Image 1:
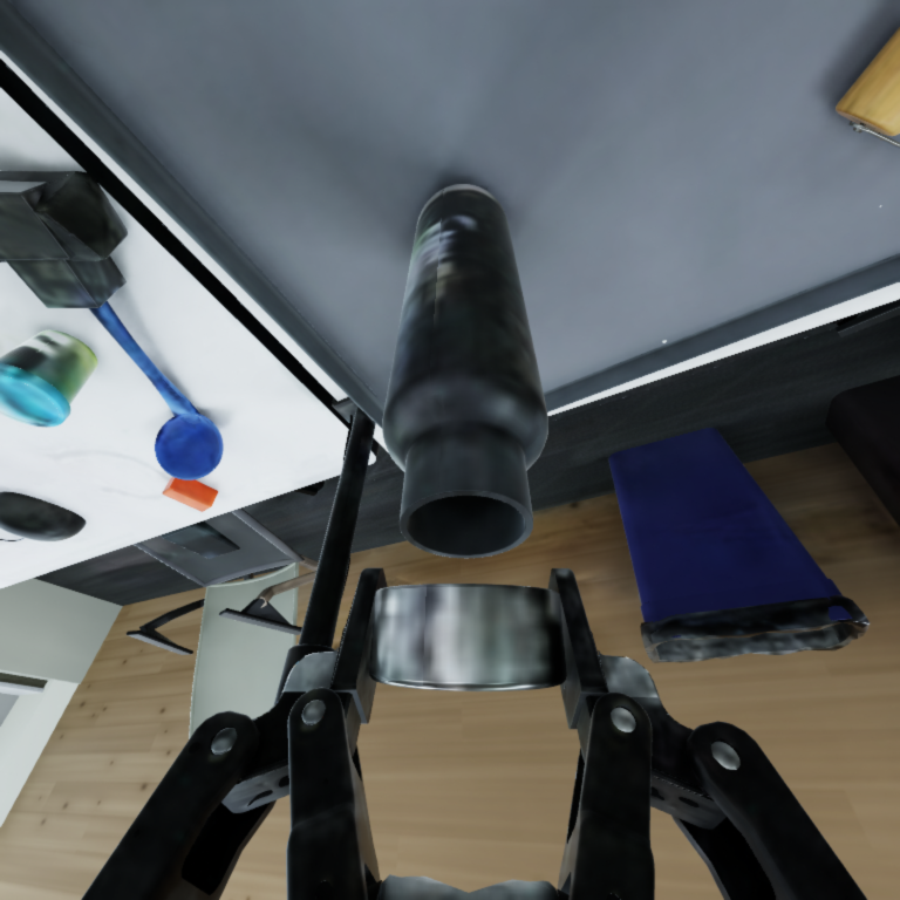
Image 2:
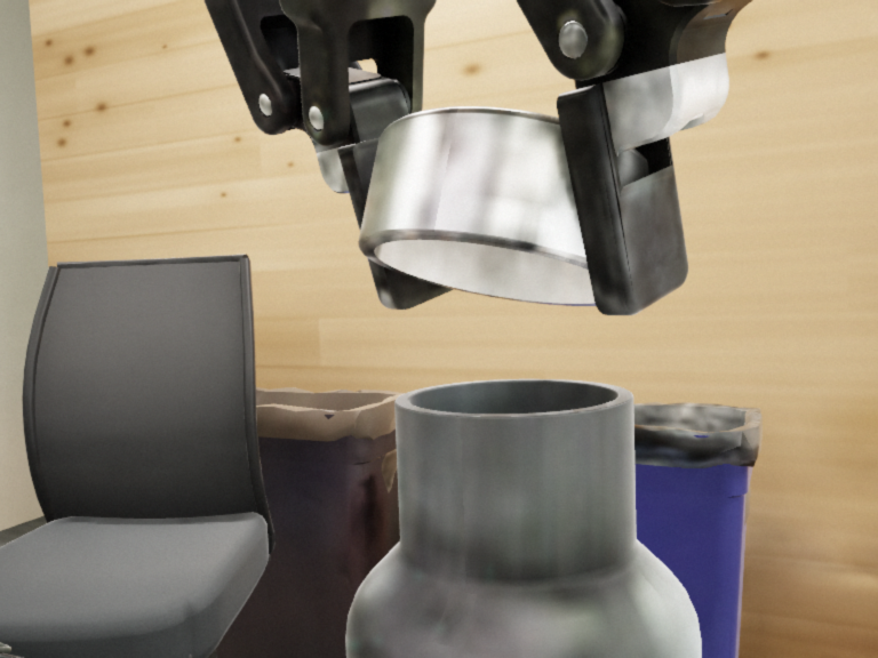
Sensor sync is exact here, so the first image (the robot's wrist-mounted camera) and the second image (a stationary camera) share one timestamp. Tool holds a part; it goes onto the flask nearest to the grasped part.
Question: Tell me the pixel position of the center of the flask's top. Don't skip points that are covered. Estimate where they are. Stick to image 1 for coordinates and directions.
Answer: (466, 529)
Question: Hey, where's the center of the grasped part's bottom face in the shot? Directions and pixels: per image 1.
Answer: (466, 592)
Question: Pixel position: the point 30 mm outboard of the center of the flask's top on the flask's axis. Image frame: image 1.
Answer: (467, 614)
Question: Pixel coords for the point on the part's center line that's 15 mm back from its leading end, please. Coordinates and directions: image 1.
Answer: (467, 646)
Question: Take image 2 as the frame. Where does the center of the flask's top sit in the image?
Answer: (512, 394)
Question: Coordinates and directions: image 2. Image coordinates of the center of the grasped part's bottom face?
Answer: (496, 275)
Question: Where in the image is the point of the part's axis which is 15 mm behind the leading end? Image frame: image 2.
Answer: (509, 203)
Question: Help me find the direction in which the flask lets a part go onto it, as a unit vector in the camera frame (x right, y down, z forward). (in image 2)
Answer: [0.04, 1.00, 0.07]
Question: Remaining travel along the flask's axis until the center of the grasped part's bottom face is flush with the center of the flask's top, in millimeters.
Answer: 24.5 mm
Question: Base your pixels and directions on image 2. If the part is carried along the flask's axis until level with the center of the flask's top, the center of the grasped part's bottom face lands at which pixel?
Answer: (500, 397)
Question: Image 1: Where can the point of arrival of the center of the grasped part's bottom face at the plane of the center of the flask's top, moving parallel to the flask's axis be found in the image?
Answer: (465, 524)
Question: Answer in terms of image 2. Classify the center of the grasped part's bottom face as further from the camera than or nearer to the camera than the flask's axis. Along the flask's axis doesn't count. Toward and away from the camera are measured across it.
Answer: nearer
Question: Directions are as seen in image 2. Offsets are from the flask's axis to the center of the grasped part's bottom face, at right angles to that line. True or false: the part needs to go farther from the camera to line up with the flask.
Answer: True
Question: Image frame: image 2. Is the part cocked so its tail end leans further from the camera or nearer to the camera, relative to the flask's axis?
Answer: further
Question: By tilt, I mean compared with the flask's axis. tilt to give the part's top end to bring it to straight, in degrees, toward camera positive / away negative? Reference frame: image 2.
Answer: +11°
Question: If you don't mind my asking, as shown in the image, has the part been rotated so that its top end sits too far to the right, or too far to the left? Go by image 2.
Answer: Its top end sits 12° too far to the right.
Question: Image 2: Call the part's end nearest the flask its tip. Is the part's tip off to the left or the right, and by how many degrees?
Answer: The left, 12°
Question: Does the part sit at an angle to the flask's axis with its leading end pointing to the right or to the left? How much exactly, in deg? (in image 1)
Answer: 1 deg right
